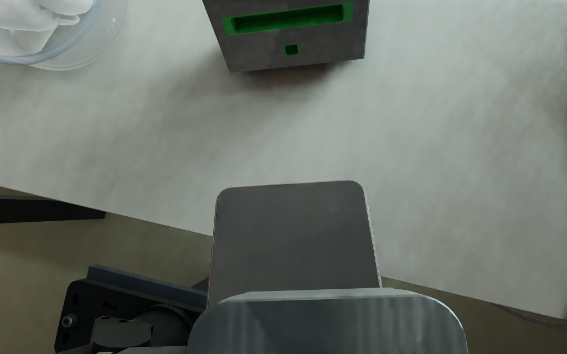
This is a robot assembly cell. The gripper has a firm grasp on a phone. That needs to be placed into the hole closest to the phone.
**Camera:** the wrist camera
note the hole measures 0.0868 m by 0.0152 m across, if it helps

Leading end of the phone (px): x=290, y=187
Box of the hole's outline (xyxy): [229, 3, 343, 33]
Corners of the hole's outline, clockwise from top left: x=229, y=18, x=343, y=3, x=343, y=20, x=234, y=33
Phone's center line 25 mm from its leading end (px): x=291, y=226
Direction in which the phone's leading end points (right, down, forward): [-0.02, -0.84, 0.54]
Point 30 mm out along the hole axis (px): x=287, y=47
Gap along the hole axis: 145.0 mm
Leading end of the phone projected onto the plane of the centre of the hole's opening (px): x=286, y=14

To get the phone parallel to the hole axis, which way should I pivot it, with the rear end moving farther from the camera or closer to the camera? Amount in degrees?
6 degrees farther

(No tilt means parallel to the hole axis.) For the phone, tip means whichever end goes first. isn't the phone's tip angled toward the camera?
no

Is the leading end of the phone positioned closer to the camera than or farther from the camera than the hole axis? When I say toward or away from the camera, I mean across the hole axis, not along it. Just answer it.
Closer

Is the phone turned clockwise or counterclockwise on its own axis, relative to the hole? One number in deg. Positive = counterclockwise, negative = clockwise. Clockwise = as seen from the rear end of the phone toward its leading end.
-3

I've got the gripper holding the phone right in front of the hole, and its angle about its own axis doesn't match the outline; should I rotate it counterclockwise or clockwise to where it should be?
Rotate it 3° counterclockwise.
